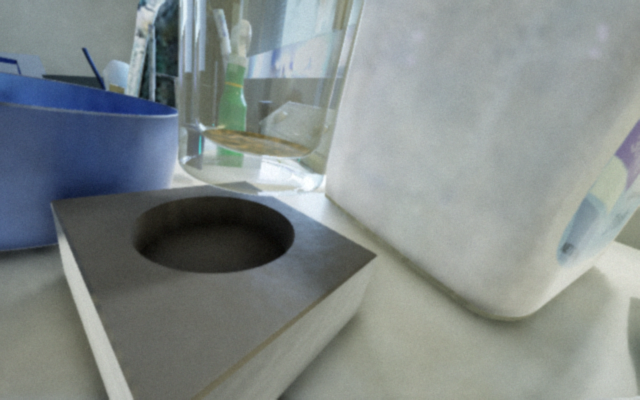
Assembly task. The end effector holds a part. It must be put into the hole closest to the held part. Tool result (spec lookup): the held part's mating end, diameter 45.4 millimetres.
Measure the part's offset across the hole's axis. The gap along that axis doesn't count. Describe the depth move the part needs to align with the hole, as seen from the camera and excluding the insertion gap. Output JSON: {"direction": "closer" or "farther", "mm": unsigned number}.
{"direction": "closer", "mm": 7.0}
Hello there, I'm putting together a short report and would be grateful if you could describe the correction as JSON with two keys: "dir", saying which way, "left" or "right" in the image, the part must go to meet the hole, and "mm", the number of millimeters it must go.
{"dir": "left", "mm": 8.7}
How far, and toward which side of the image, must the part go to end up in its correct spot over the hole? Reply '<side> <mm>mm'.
left 8.7mm
